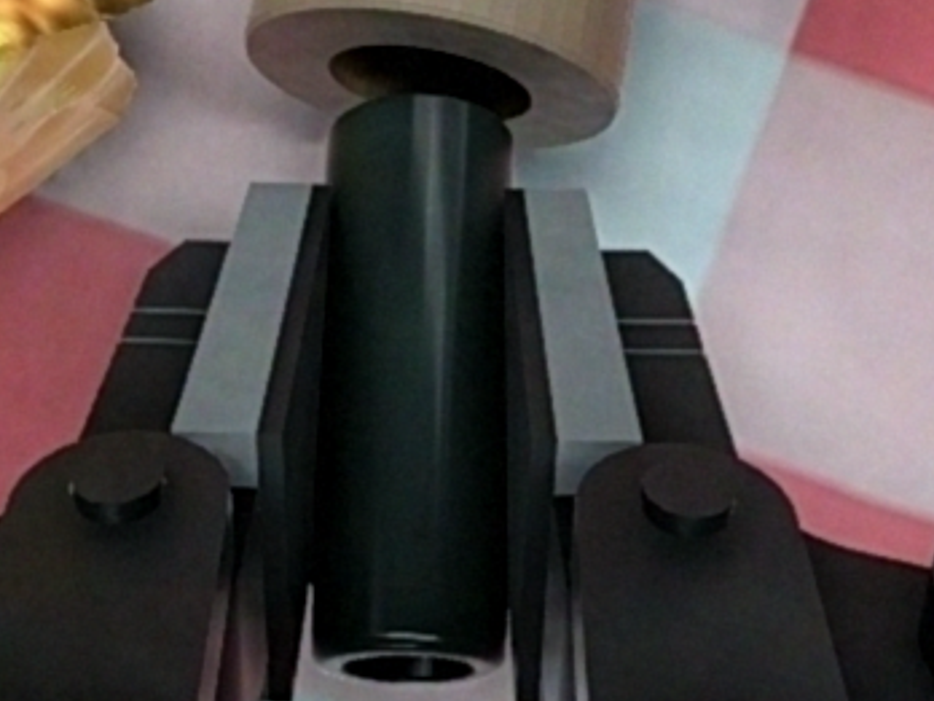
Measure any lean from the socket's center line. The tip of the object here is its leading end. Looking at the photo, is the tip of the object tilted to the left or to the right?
To the left.
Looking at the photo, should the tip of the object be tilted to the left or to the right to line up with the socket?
To the right.
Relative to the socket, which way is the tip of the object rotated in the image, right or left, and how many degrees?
Left, 8 degrees
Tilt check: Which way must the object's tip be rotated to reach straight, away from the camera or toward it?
The tip must be rotated 15° toward the camera.
